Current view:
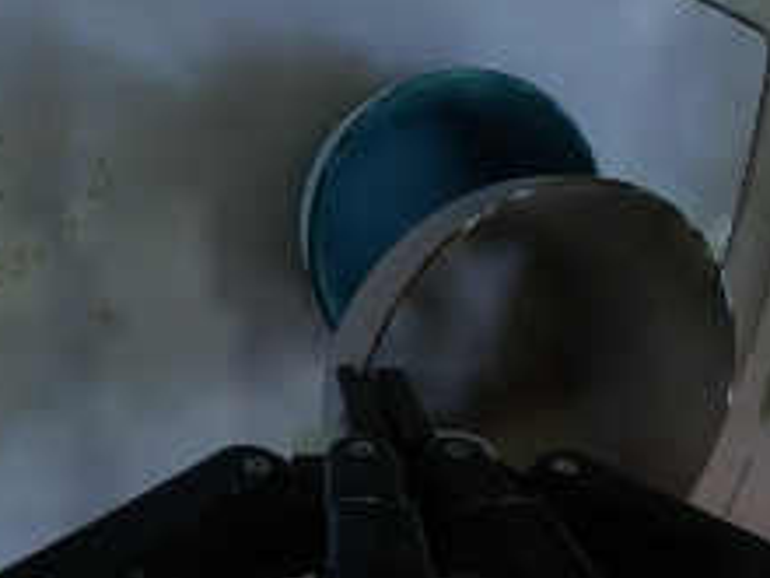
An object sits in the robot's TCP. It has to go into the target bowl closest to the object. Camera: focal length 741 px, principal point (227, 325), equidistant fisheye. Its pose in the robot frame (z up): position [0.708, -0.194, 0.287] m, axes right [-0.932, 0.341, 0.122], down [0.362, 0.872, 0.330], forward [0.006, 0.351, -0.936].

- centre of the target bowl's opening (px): (469, 237)
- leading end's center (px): (470, 344)
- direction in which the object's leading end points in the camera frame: [-0.12, -0.27, 0.96]

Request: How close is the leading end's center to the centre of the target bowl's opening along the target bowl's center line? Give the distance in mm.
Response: Can't tell exactly at this size: probably 28 to 55 mm. A closer look would settle it.
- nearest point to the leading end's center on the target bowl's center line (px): (512, 260)
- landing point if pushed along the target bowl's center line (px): (433, 312)

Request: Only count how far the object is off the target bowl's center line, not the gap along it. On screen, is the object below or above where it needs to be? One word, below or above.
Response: below

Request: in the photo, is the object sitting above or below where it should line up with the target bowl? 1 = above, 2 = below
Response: 2

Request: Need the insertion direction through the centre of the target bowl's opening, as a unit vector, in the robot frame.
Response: [0.00, 0.00, -1.00]

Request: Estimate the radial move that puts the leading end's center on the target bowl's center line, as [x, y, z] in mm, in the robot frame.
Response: [-20.1, -21.4, 0.0]

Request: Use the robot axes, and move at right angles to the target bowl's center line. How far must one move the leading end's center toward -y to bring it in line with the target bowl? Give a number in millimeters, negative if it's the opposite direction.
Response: +21.4

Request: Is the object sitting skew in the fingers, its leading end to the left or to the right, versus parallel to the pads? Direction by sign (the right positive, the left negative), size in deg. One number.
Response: -7.6

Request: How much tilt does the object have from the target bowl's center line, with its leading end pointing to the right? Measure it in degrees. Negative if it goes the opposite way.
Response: -0.2
